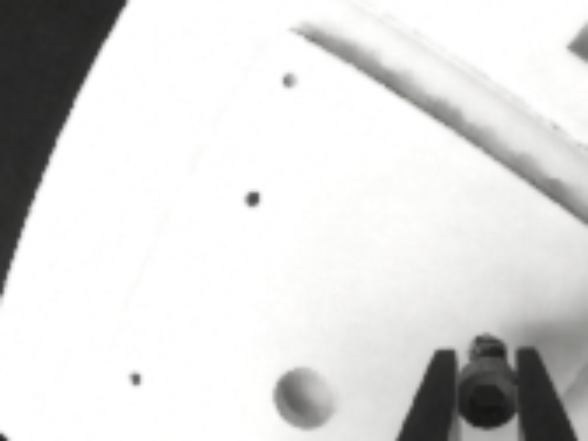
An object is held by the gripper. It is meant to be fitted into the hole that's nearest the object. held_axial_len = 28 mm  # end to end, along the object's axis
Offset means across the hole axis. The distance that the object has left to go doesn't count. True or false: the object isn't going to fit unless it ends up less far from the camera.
False
